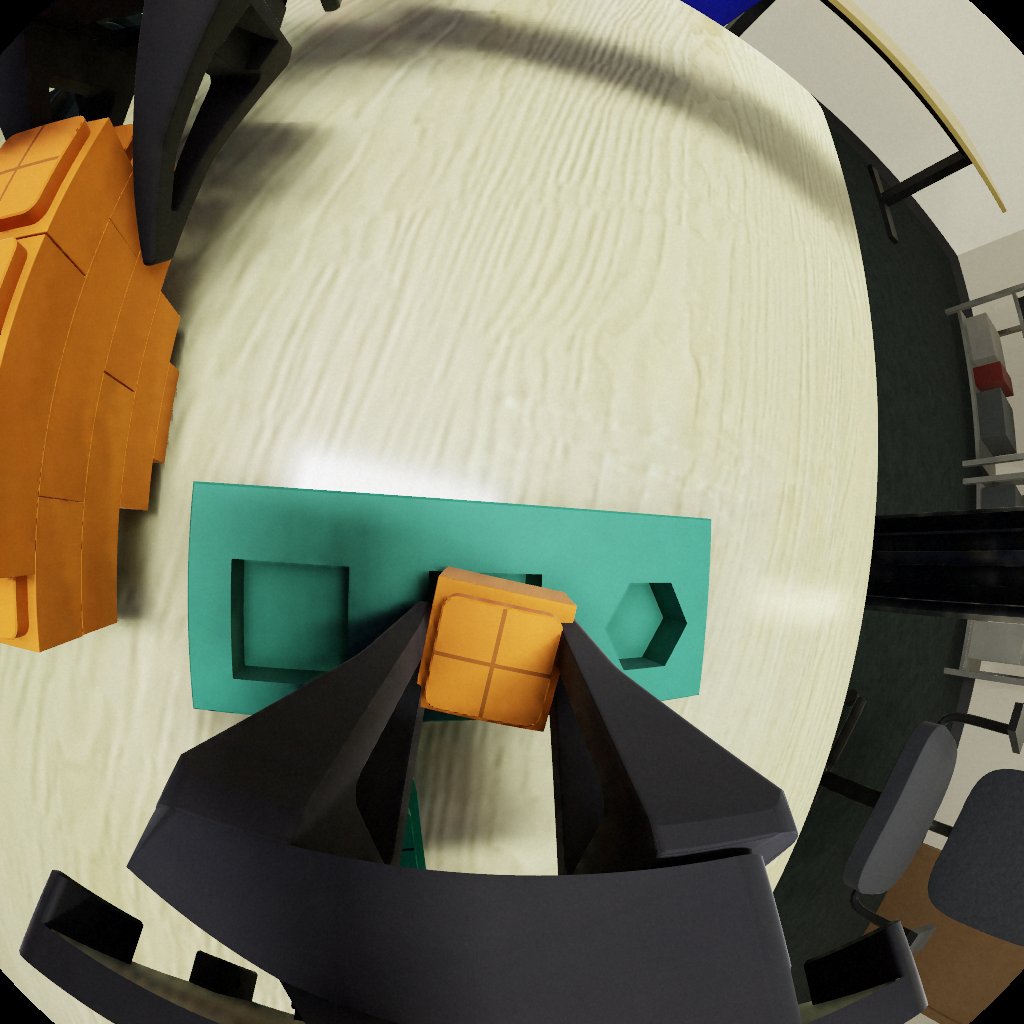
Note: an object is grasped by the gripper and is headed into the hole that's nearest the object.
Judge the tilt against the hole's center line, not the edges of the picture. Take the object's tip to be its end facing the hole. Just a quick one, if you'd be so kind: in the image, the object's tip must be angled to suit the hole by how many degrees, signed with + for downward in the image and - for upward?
+3°
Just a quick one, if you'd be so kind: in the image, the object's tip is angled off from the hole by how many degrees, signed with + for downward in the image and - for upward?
-3°
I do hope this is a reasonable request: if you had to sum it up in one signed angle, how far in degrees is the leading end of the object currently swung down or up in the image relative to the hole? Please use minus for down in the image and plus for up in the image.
+3°
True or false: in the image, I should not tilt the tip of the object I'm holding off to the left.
False
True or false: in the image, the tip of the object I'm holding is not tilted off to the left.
True
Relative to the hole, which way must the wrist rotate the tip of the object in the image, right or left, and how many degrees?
Left, 16 degrees
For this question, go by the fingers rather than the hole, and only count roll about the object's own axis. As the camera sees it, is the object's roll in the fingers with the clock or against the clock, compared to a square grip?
with the clock
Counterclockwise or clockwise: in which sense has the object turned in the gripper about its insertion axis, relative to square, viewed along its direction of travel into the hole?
Clockwise
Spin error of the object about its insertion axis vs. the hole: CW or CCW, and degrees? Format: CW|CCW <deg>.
CW 10
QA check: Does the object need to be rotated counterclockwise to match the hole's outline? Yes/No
Yes
